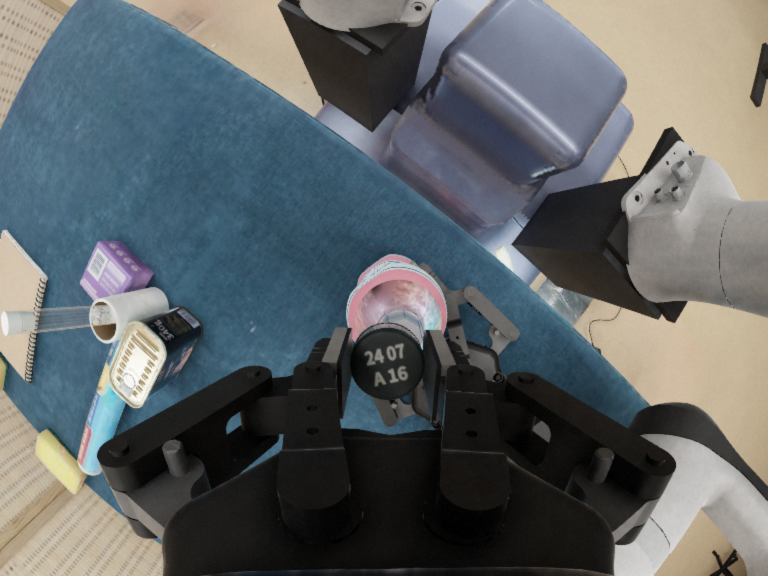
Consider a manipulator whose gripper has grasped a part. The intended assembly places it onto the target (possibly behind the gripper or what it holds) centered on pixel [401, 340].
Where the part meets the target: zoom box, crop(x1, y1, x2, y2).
crop(320, 260, 480, 420)
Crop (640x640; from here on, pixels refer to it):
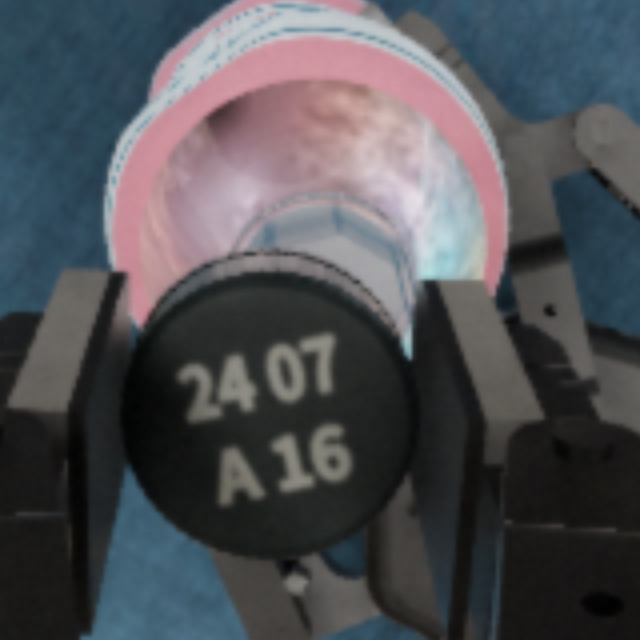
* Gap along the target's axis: 24.3 mm
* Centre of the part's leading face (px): (268, 384)
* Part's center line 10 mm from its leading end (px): (269, 403)
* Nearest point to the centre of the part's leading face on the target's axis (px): (339, 383)
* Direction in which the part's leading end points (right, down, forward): [0.00, -0.02, 1.00]
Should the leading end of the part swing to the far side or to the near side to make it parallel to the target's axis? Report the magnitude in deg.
7.3 deg to the near side
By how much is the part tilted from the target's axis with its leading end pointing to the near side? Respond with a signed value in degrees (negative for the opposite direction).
-7.3
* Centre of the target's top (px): (327, 322)
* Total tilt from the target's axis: 7.3 deg
